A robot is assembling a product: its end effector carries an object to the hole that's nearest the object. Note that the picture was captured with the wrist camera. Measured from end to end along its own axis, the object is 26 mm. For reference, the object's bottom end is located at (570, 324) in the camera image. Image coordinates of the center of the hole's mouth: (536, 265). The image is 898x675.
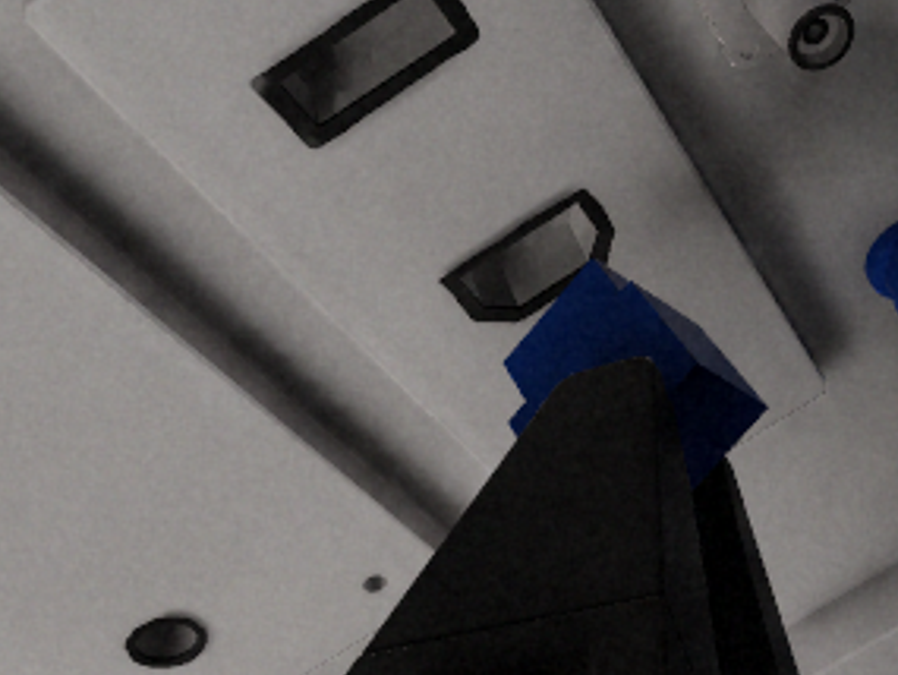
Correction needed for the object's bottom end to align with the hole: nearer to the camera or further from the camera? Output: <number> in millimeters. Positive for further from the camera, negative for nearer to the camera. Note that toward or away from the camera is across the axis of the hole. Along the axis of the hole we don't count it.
5.7

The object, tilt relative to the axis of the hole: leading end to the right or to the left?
left

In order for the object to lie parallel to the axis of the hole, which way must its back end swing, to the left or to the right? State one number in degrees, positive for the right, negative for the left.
-7

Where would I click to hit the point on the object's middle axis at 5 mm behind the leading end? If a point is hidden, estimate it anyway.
(587, 348)

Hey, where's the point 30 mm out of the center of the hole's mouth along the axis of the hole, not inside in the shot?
(602, 415)

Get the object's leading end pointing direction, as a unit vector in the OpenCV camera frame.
[-0.41, -0.55, 0.73]

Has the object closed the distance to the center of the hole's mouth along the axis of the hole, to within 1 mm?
no

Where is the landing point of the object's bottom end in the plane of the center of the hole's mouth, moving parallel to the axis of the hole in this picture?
(528, 230)
